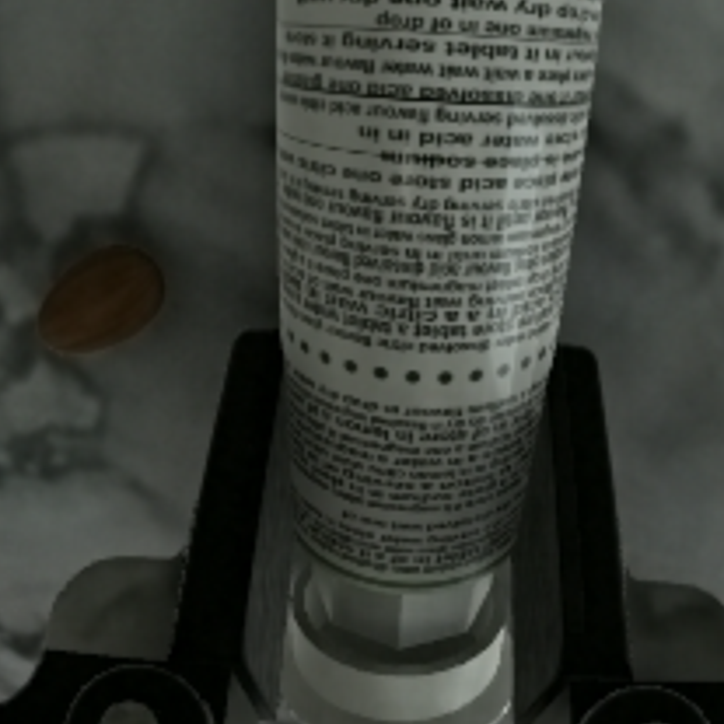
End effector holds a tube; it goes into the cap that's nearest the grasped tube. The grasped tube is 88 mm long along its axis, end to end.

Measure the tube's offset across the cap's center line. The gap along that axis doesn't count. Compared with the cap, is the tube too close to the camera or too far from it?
Too far
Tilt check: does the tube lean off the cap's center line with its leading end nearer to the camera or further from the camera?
further
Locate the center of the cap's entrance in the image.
(399, 597)
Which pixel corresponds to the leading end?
(401, 582)
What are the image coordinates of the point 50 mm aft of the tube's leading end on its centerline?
(426, 209)
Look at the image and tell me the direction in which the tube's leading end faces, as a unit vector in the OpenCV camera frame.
[-0.05, 0.81, 0.59]
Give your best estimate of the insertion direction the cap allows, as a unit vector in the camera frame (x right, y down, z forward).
[-0.05, 0.85, 0.53]
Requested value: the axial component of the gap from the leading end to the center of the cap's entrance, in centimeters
0.1 cm
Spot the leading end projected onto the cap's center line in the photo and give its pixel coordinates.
(399, 589)
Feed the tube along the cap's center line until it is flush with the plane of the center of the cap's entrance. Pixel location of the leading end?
(401, 589)
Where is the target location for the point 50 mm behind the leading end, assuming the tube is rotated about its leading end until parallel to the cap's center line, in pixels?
(422, 200)
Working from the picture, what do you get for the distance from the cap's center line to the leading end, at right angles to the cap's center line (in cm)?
0.2 cm
